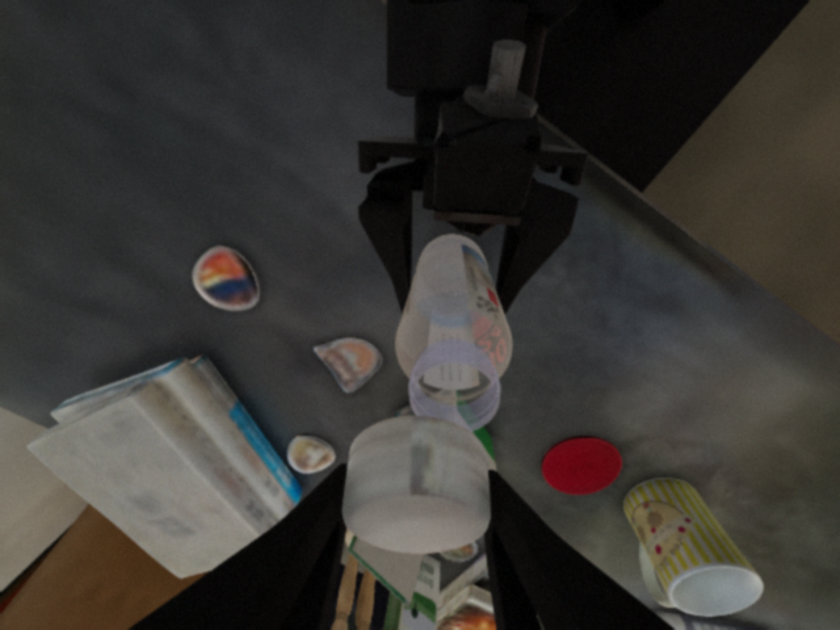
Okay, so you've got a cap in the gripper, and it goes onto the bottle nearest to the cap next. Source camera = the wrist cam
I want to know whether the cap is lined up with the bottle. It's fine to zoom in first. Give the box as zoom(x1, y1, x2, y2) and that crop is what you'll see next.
zoom(320, 280, 570, 530)
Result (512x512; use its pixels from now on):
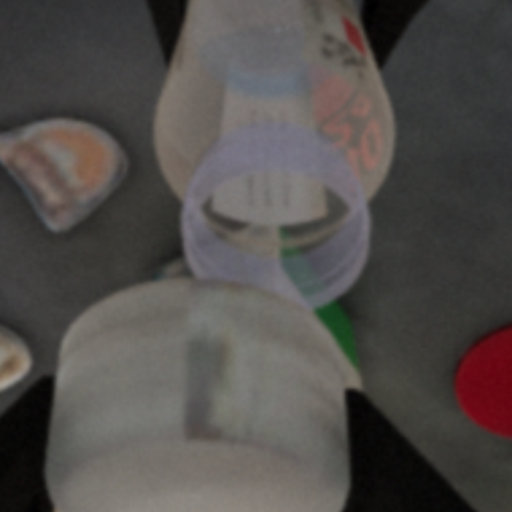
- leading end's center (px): (200, 359)
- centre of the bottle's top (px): (274, 245)
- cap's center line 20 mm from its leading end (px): (196, 502)
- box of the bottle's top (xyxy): [183, 166, 368, 317]
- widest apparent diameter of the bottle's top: 186 px
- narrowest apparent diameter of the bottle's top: 150 px
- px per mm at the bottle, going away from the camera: 4.3
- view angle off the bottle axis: 38°
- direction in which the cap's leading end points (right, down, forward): [0.02, -0.59, 0.81]

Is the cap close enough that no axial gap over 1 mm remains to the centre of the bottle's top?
no
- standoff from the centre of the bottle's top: 29 mm
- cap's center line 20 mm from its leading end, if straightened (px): (187, 483)
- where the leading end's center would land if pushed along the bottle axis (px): (213, 242)

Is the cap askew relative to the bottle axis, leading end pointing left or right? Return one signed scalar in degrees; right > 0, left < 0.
-3

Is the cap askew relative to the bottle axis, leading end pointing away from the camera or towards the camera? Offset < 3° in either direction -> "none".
towards
